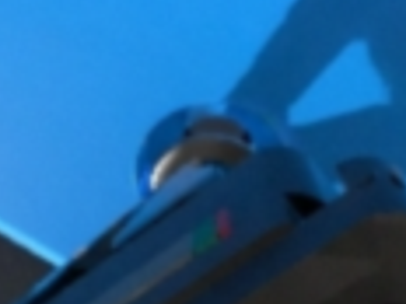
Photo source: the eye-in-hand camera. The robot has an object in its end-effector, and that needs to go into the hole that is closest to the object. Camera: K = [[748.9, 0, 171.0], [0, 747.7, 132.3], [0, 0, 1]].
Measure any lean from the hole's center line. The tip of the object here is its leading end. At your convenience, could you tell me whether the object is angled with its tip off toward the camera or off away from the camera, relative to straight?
Toward
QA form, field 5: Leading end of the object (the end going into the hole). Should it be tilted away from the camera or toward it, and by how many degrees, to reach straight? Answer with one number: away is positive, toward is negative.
7°
